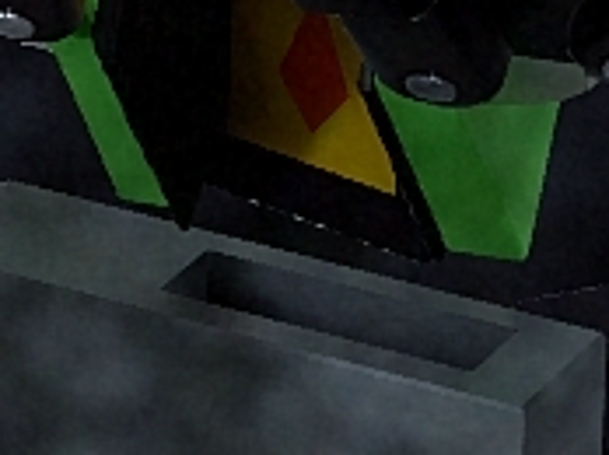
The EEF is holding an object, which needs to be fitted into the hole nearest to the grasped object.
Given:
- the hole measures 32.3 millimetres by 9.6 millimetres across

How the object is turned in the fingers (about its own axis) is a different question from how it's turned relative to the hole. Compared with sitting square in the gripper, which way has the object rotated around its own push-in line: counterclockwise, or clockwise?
It has rotated clockwise, by 22 degrees.

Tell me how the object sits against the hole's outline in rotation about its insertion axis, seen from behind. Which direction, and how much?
Clockwise, 10 degrees

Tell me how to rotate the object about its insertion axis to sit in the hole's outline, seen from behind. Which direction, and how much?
Counterclockwise, 10 degrees

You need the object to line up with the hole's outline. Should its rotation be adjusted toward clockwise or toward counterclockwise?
It should be adjusted toward counterclockwise.
